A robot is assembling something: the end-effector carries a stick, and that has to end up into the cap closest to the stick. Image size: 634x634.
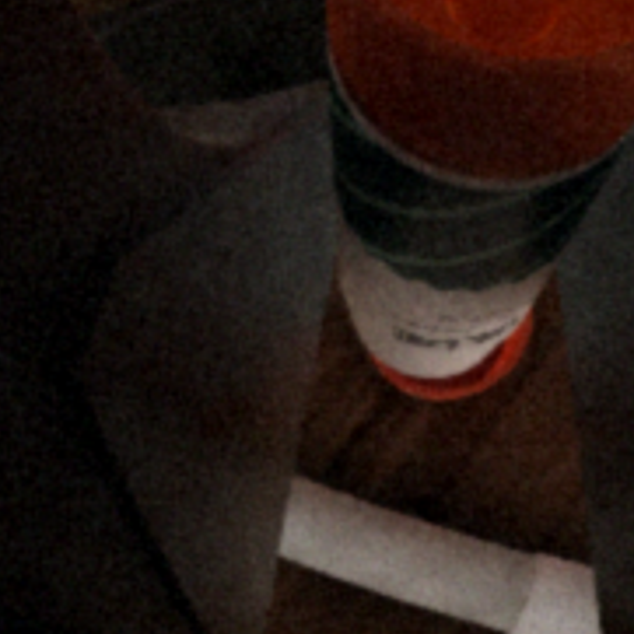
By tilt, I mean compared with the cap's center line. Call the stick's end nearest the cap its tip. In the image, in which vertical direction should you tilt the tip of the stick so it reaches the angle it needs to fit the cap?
Up
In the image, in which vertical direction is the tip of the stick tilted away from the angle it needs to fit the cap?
Down
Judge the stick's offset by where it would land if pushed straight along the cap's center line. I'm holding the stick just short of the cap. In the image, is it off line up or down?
up
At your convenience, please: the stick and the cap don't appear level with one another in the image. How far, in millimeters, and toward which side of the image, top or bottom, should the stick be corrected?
Toward the bottom, 1 mm
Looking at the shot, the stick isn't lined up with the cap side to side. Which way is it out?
Left
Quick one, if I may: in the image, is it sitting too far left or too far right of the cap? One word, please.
left
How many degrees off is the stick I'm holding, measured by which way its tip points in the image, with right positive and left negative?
-2°
